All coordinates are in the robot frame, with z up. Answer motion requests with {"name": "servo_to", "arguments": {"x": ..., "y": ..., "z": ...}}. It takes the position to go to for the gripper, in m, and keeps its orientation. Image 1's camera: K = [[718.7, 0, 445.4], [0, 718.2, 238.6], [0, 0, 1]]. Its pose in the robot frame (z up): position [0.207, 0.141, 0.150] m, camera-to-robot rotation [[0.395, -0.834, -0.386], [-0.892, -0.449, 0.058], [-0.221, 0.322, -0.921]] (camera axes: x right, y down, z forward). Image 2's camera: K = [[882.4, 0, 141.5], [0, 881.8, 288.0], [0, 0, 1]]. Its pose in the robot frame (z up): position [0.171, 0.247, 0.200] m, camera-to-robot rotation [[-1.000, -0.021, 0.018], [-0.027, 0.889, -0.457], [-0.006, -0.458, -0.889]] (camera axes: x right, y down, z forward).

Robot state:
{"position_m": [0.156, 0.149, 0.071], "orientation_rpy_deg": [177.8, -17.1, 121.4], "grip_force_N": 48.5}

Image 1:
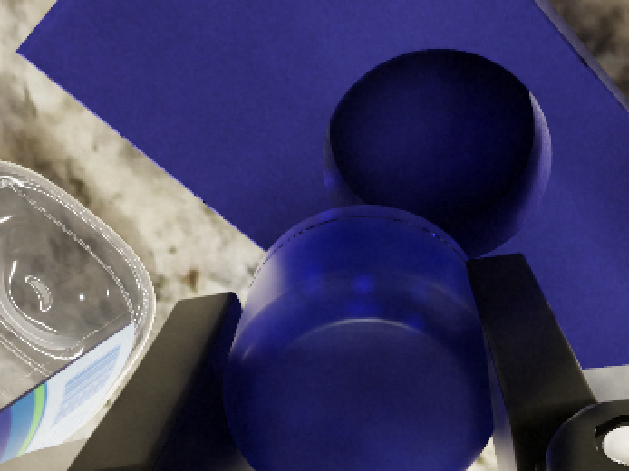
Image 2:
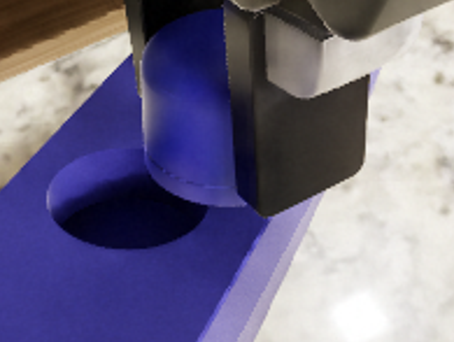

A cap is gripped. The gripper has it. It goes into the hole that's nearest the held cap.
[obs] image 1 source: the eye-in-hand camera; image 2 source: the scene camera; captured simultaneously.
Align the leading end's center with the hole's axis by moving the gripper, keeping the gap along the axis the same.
{"name": "servo_to", "arguments": {"x": 0.174, "y": 0.146, "z": 0.070}}
